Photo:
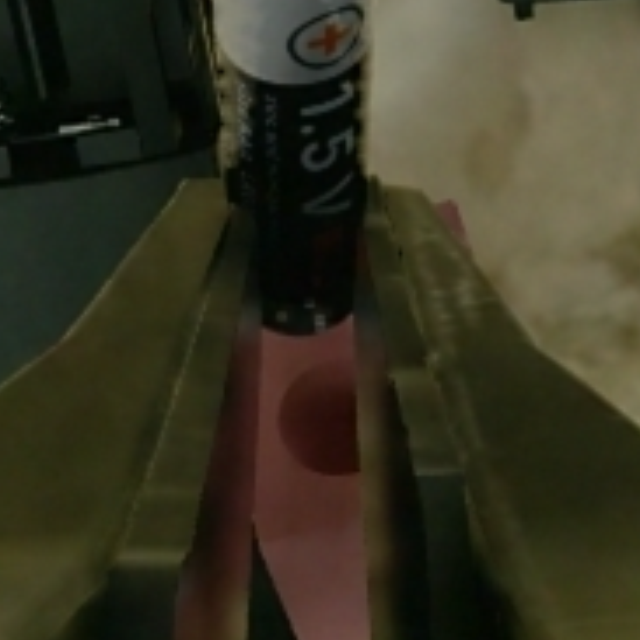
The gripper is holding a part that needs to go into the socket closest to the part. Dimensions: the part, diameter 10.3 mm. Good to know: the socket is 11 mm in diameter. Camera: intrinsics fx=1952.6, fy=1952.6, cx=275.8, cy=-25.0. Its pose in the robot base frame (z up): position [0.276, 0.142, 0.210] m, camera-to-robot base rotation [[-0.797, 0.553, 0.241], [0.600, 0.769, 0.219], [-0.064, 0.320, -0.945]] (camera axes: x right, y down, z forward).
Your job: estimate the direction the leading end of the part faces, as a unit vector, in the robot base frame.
[0.52, 0.66, -0.53]
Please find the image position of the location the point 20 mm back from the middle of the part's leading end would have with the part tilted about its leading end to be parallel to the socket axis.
(253, 132)
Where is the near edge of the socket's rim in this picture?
(357, 472)
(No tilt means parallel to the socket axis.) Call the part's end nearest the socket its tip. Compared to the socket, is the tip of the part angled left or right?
Left.
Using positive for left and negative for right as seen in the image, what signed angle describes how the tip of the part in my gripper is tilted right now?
8°
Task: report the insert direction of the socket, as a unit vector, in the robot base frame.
[0.40, 0.75, -0.52]
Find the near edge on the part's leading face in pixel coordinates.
(315, 338)
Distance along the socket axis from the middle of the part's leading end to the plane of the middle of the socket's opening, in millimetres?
23.1 mm
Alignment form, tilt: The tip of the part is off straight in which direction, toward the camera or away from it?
The tip is off straight by 3° away from the camera.
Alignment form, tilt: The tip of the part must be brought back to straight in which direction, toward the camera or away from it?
The tip must be brought back 3° toward the camera.
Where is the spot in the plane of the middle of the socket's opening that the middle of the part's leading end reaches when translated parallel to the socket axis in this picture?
(340, 418)
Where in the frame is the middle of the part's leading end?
(298, 280)
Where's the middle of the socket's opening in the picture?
(340, 415)
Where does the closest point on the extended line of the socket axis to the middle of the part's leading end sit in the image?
(299, 277)
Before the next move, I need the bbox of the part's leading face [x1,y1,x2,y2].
[232, 223, 364, 339]
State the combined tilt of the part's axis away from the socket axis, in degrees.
9
